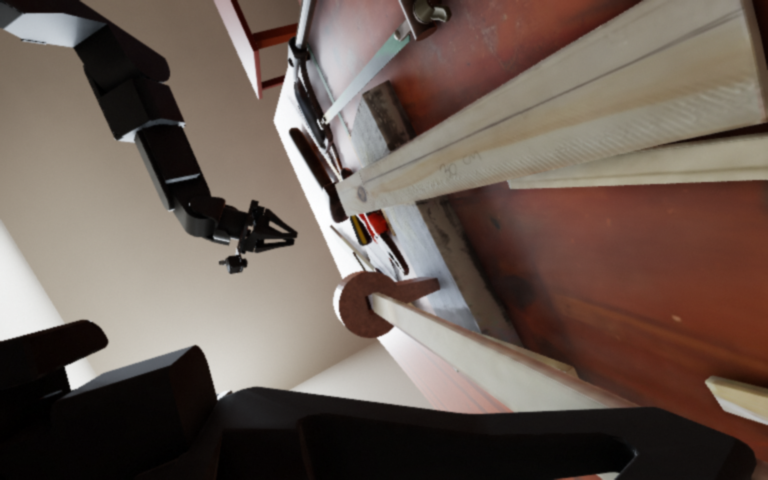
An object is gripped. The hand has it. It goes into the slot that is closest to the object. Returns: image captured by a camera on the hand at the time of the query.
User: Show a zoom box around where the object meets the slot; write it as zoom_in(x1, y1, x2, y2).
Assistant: zoom_in(340, 270, 440, 370)
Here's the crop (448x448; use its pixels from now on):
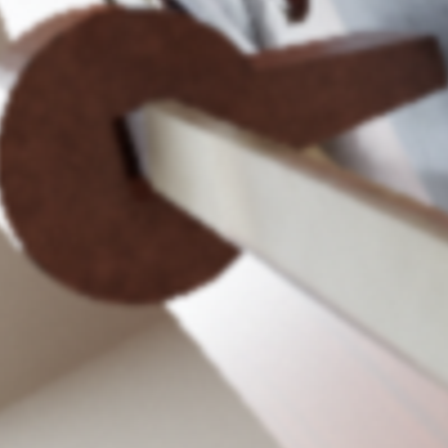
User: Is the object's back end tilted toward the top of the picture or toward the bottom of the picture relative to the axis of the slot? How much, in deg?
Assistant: down, 1 deg
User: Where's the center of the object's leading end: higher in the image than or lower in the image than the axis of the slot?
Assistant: higher
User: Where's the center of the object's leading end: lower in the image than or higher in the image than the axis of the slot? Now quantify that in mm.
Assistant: higher, 4.3 mm
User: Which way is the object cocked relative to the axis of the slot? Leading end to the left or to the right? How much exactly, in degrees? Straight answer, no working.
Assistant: right, 2 deg
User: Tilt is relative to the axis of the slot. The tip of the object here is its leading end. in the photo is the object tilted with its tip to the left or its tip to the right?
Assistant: right
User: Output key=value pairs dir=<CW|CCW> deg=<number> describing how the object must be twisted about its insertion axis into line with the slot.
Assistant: dir=CCW deg=10
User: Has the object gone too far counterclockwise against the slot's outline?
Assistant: No
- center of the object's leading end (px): [162, 143]
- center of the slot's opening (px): [142, 155]
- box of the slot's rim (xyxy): [113, 109, 170, 201]
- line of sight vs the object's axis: 13 deg
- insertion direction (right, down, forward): [-0.25, 0.07, 0.97]
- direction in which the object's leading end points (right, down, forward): [-0.22, 0.06, 0.97]
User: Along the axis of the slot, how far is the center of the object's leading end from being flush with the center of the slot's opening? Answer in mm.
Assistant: Unclear when looking along the axis: roughly 0 to 29 mm. A side view would help.
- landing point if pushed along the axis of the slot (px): [140, 134]
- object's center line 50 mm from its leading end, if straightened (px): [232, 173]
